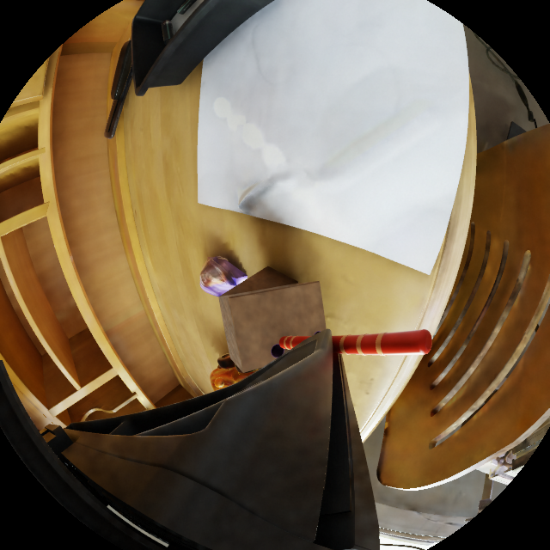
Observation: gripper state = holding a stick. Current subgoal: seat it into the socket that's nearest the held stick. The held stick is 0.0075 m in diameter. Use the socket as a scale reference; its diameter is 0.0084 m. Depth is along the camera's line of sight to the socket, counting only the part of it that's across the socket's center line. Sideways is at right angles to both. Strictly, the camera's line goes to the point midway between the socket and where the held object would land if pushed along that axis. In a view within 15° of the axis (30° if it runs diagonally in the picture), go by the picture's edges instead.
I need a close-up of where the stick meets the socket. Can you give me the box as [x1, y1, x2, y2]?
[240, 280, 340, 380]
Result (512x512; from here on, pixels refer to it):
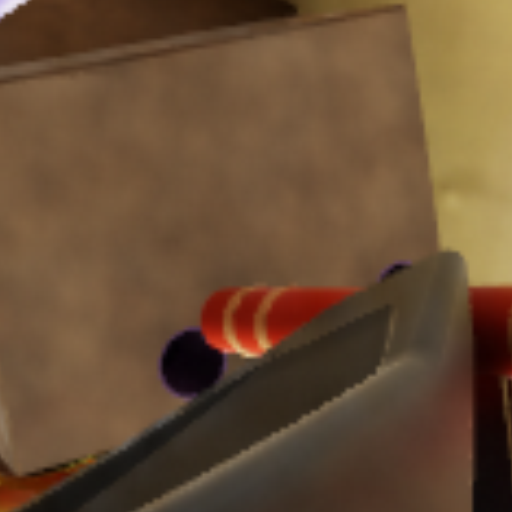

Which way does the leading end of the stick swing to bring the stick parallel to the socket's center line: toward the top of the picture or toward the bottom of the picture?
up

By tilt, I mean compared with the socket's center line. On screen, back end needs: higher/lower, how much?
Lower, 9°

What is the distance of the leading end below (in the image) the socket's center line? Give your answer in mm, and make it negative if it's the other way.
-6

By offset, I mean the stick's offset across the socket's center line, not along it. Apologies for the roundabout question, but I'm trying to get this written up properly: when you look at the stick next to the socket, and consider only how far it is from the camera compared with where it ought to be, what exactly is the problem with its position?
It's too close to the camera
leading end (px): [223, 319]
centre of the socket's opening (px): [193, 363]
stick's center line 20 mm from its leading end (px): [319, 324]
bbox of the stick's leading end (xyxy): [195, 287, 251, 350]
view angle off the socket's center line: 29°
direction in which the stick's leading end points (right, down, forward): [-0.43, 0.24, 0.87]
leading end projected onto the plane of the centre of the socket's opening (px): [187, 304]
